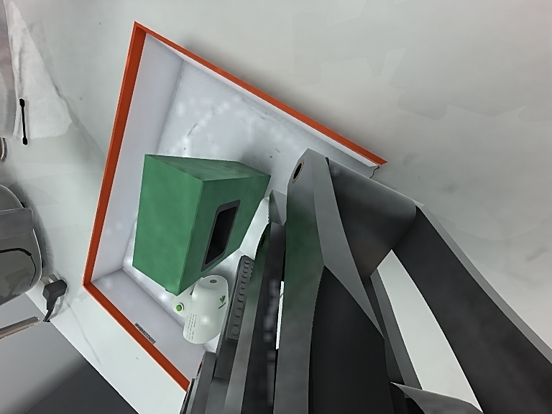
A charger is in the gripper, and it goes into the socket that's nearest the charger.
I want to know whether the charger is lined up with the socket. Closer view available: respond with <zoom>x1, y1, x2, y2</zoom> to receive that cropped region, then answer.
<zoom>160, 90, 330, 260</zoom>
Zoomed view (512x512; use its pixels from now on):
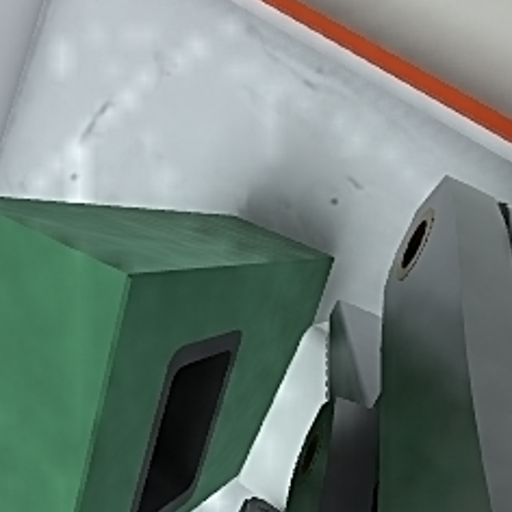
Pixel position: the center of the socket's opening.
(184, 435)
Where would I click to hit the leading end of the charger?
(290, 396)
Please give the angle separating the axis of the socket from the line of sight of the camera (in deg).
66°
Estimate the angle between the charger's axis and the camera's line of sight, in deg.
74°
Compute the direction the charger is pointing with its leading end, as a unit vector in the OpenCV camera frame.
[-0.84, -0.49, 0.22]
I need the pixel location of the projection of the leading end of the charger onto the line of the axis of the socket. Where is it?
(255, 473)
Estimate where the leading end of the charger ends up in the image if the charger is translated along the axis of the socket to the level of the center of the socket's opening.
(219, 361)
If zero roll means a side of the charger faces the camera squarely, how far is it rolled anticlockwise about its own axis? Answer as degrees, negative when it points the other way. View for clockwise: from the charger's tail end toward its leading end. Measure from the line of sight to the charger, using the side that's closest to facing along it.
26
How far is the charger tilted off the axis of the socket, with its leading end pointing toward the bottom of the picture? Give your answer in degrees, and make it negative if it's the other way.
-6
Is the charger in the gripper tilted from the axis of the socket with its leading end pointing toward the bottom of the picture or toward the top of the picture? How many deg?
Up, 6°
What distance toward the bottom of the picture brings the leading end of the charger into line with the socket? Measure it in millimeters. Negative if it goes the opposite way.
19.1
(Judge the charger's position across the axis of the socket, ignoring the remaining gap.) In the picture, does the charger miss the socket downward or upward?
It misses upward in the picture.
